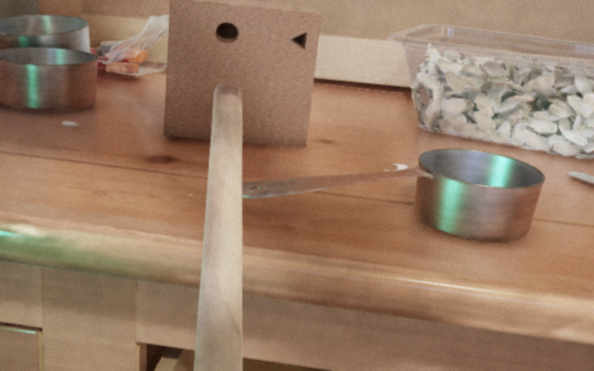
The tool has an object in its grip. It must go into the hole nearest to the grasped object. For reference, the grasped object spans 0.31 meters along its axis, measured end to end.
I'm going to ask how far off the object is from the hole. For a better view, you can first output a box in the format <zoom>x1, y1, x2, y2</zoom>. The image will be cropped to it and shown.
<zoom>180, 0, 360, 180</zoom>
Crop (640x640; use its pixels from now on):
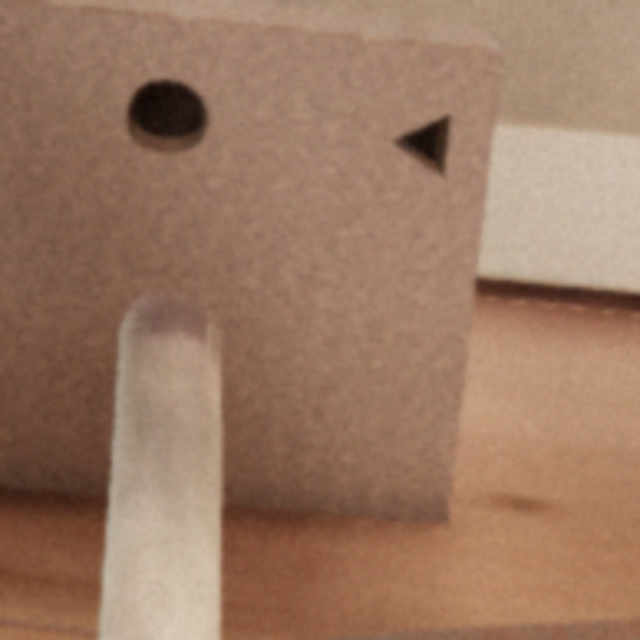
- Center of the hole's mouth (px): (166, 118)
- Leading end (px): (169, 324)
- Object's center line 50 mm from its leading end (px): (163, 562)
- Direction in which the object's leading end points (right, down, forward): [-0.06, -0.59, 0.81]
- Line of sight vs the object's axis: 29°
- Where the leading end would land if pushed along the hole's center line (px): (183, 146)
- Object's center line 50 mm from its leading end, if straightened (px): (161, 429)
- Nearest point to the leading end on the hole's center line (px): (145, 284)
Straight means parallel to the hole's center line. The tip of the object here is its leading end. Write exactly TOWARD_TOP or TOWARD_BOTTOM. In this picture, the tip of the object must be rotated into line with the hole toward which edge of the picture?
TOWARD_BOTTOM
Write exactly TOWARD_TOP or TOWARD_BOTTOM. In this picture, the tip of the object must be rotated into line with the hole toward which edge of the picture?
TOWARD_BOTTOM
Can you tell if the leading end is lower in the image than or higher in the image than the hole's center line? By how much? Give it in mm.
Lower, 4.6 mm
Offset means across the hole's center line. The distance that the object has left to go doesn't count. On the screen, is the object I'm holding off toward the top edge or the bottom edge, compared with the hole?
bottom
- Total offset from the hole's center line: 5.4 mm
